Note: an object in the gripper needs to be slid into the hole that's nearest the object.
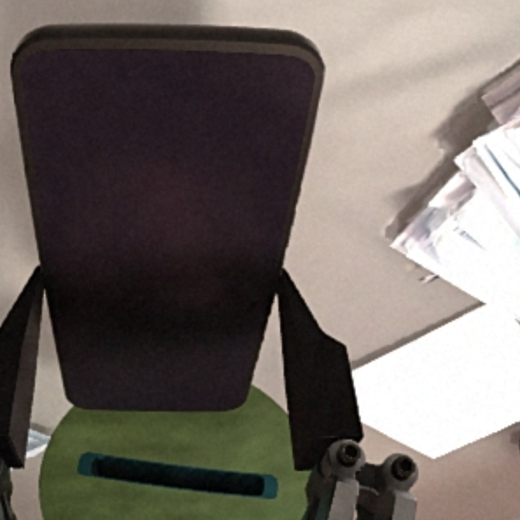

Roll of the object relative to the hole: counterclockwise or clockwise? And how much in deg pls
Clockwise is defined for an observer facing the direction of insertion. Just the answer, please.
9° counterclockwise
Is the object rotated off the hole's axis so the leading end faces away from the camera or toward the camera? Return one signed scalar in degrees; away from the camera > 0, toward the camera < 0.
1
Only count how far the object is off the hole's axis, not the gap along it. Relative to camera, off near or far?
Far
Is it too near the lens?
No
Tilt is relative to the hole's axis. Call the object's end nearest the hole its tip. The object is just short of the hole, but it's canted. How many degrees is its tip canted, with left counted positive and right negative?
+2°
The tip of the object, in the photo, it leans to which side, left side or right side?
left
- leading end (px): (156, 404)
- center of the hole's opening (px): (177, 476)
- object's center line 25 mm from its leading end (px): (157, 369)
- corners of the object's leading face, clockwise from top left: (78, 393), (233, 395), (234, 412), (77, 410)
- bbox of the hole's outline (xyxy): [89, 454, 264, 496]
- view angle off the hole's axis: 23°
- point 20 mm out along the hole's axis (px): (178, 456)
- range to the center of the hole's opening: 24.2 cm
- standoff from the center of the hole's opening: 21.3 mm
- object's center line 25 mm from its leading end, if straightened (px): (155, 369)
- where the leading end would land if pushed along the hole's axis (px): (156, 429)
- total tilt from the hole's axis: 2°
